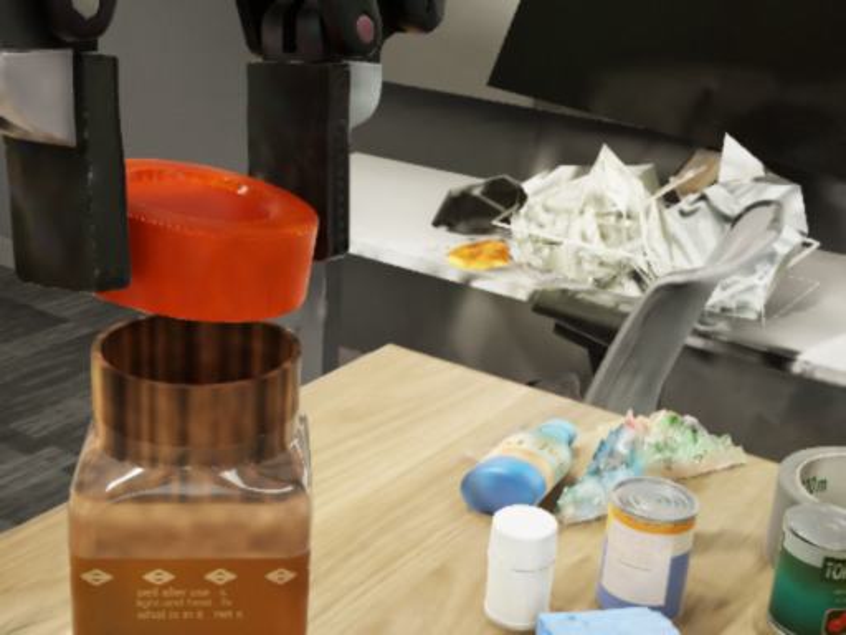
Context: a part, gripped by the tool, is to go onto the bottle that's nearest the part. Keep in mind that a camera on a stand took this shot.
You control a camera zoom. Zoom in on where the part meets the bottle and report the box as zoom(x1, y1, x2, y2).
zoom(0, 80, 430, 510)
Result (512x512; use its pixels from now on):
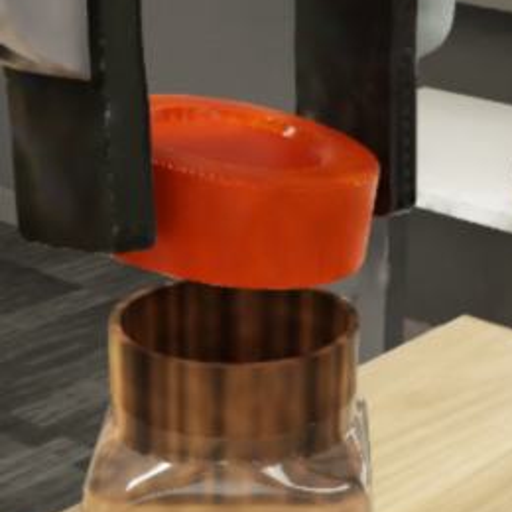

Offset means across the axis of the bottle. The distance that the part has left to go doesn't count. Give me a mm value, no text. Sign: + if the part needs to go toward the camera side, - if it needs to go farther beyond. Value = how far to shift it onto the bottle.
4.6

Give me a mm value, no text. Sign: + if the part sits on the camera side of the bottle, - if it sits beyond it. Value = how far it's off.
-4.6

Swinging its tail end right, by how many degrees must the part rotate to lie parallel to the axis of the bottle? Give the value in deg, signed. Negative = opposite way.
-8.7

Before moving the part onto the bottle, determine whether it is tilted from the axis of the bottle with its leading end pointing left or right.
Left
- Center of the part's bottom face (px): (219, 232)
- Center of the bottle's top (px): (235, 318)
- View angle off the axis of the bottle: 67.6 degrees
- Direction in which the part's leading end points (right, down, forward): [-0.22, 0.92, 0.33]
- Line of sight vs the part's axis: 70.4 degrees
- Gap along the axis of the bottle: 12.2 mm
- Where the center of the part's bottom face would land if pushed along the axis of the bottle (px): (219, 307)
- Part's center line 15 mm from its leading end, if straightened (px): (218, 136)
